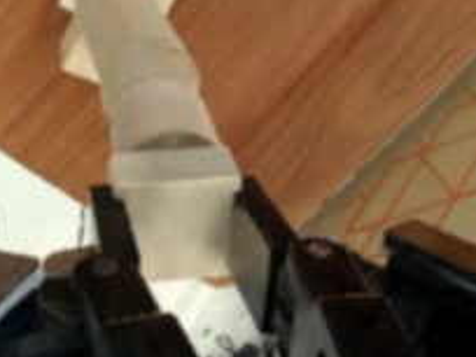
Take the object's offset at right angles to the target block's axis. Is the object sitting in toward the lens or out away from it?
out
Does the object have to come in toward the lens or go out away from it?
in
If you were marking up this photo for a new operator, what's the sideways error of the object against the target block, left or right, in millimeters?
Left, 2.9 mm
